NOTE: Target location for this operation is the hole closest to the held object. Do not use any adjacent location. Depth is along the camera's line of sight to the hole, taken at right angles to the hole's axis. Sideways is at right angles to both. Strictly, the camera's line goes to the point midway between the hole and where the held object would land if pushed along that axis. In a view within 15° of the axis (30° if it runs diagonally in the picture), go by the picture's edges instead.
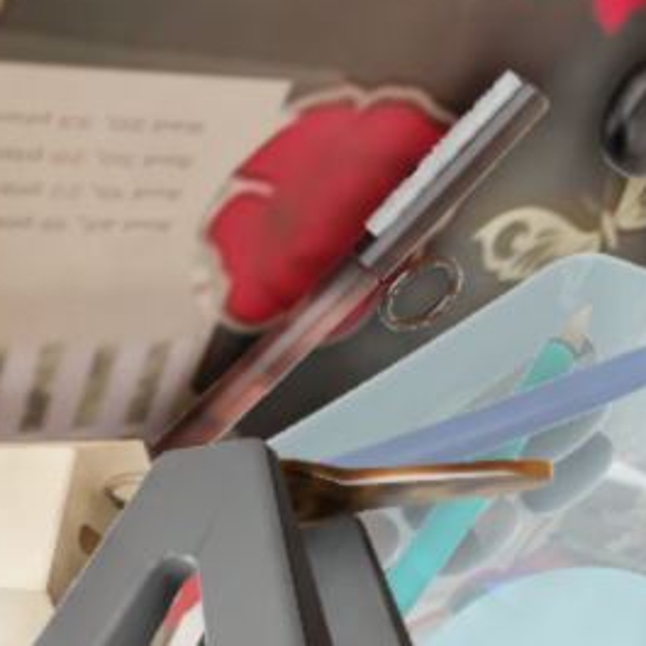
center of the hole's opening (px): (119, 566)
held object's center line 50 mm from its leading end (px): (506, 477)
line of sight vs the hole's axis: 62.5°
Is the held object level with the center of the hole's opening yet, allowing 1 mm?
yes
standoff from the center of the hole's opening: 0 mm
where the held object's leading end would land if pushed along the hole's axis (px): (107, 499)
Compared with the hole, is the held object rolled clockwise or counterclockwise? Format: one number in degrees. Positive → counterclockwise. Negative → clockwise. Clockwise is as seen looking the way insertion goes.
2.0
